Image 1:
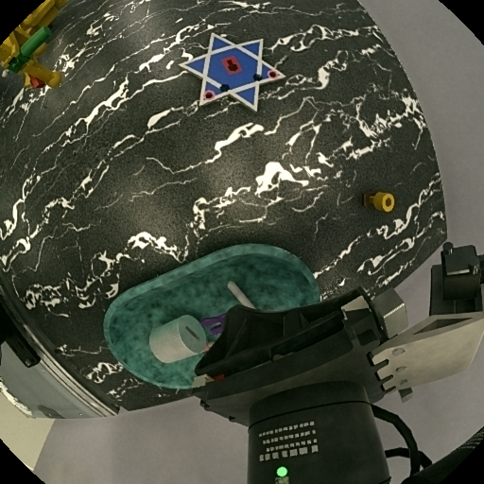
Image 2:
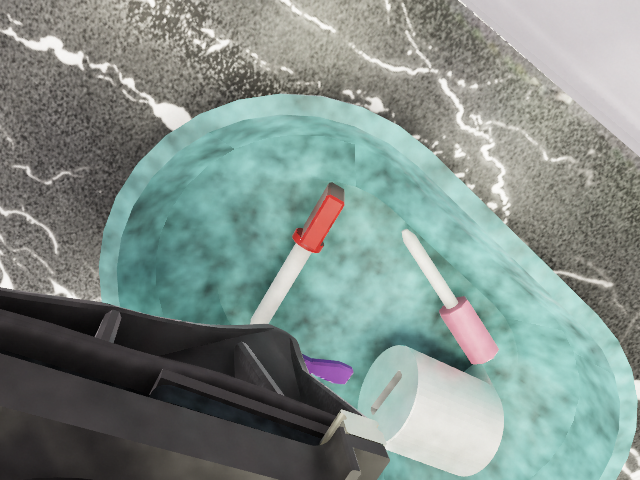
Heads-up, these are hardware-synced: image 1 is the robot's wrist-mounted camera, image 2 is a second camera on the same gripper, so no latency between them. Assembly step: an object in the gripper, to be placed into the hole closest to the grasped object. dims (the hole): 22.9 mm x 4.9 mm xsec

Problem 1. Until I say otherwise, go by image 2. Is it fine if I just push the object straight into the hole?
No. Turn the object 3° clockwise, as seen from its rear end. Move the object 6.1 mm toward the top of the picture and 3.0 mm away from the viewer. Then push it straight in.
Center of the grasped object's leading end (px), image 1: (206, 328)
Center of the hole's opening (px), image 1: (193, 333)
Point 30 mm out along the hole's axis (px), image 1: (216, 324)
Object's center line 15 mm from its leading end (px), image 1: (219, 323)
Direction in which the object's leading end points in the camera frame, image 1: [-0.85, 0.49, 0.21]
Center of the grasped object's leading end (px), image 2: (339, 390)
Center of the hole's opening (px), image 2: (385, 392)
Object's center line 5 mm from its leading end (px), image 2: (328, 385)
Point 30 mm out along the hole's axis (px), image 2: (326, 368)
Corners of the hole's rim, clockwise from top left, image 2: (399, 368), (402, 376), (372, 416), (369, 408)
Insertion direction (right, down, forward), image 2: [0.84, 0.43, 0.33]
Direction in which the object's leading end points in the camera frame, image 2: [0.83, 0.46, 0.31]
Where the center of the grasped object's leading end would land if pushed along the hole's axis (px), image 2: (384, 408)
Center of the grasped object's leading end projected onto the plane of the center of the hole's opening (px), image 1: (189, 335)
